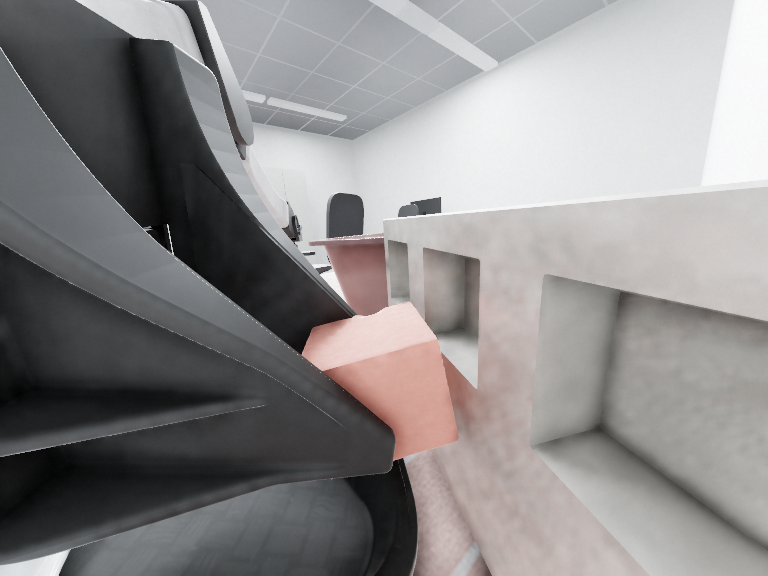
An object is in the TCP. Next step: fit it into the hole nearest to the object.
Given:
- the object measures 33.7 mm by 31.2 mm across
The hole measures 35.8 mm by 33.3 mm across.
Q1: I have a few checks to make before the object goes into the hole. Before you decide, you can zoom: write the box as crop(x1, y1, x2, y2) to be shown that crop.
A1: crop(210, 146, 640, 576)
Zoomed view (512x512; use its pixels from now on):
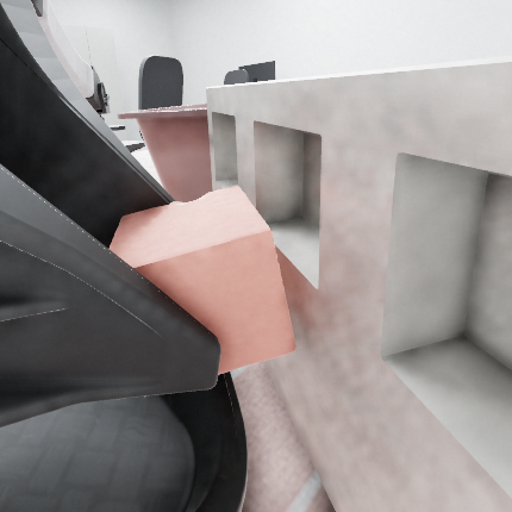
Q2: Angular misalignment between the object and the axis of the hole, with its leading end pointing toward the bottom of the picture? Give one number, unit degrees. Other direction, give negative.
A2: -6.1
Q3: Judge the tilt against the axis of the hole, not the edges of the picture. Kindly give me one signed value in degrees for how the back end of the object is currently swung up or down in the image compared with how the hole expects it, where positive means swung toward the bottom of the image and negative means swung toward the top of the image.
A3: +6.1°
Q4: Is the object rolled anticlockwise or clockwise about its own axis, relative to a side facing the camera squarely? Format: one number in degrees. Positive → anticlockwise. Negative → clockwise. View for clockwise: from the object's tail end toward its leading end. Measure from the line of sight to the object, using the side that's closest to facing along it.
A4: -31.6
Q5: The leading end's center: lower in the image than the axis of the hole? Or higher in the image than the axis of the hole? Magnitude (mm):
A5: lower, 15.2 mm
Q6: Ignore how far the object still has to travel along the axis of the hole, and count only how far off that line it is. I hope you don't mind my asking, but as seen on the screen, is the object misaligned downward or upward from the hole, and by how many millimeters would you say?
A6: Downward, 15.2 mm
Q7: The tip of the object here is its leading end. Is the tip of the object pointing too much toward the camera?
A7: Yes
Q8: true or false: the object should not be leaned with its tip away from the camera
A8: false
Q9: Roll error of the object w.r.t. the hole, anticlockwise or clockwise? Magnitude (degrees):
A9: anticlockwise, 1.1 deg
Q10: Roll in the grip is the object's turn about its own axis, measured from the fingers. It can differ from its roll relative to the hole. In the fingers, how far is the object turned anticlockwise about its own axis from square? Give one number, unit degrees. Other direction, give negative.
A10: 5.1
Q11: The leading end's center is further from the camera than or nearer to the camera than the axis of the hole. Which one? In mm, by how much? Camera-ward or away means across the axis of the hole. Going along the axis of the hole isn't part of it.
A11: further, 7.9 mm
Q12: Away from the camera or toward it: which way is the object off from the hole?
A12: away
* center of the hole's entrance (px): (280, 191)
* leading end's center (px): (264, 255)
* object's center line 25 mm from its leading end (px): (172, 281)
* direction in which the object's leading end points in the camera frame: [0.97, -0.26, 0.05]
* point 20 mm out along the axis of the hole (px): (203, 202)
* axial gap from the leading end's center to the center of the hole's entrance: 4.6 mm
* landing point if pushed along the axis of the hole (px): (280, 252)
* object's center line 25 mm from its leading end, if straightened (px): (170, 272)
